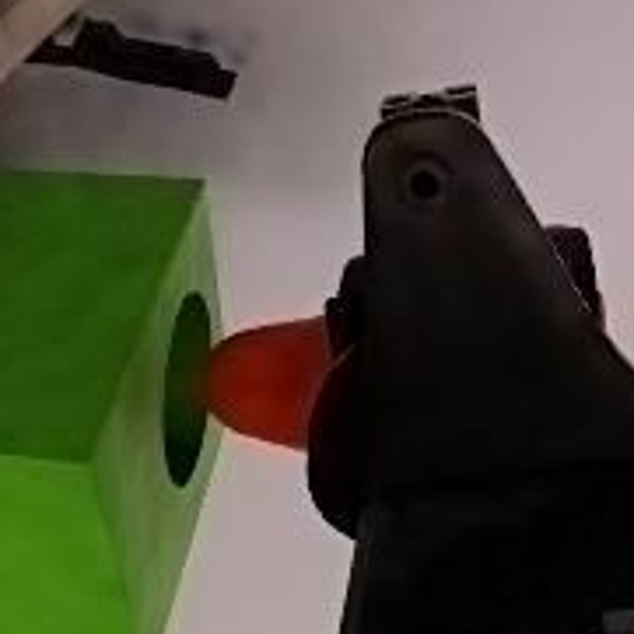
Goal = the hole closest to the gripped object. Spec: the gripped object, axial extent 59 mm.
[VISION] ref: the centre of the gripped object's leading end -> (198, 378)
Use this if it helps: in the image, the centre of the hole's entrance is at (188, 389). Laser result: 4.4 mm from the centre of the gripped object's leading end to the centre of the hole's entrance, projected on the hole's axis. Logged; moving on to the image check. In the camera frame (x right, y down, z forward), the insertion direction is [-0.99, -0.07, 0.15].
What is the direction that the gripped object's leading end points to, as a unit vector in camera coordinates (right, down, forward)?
[-0.99, -0.06, 0.12]
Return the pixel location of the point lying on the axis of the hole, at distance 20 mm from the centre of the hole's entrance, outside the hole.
(312, 400)
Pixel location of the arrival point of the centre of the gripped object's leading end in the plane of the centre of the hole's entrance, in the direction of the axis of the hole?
(169, 375)
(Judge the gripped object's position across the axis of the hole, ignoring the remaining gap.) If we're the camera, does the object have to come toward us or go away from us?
away from us
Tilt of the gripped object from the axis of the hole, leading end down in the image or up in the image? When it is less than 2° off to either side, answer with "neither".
neither
